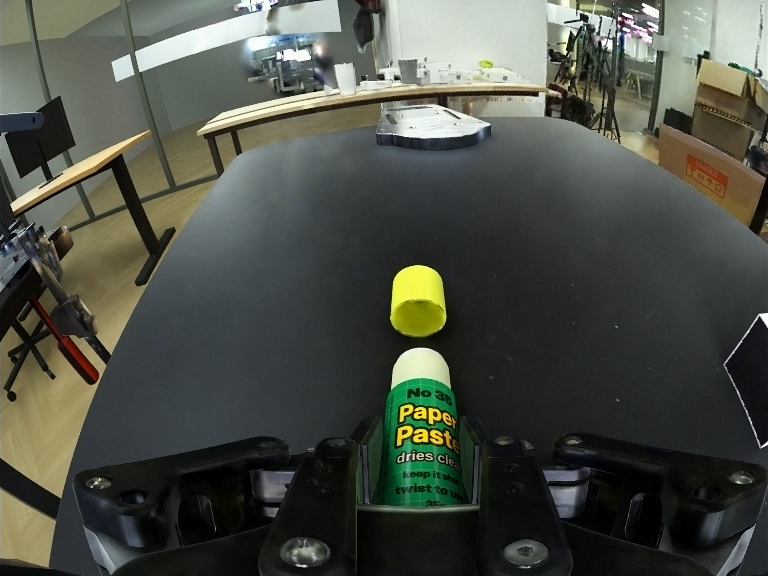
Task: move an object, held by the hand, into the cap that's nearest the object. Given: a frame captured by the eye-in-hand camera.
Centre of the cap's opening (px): x=418, y=319
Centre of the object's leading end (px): x=420, y=366
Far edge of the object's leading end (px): x=420, y=385
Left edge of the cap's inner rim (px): x=392, y=319
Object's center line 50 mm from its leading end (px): x=420, y=449
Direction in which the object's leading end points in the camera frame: [0.08, -0.46, 0.89]
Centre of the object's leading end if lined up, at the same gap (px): x=418, y=362
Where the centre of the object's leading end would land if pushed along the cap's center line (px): x=420, y=323
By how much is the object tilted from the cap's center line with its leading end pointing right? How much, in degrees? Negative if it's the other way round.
0
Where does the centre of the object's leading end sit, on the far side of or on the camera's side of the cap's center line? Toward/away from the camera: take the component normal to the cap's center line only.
Far side
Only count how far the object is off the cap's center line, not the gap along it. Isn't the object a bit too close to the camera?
No
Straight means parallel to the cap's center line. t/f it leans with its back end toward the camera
true
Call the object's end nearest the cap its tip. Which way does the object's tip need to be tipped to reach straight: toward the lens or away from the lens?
Toward the lens, by 13°.
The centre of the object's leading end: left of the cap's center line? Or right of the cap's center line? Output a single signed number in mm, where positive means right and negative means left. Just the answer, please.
0.9
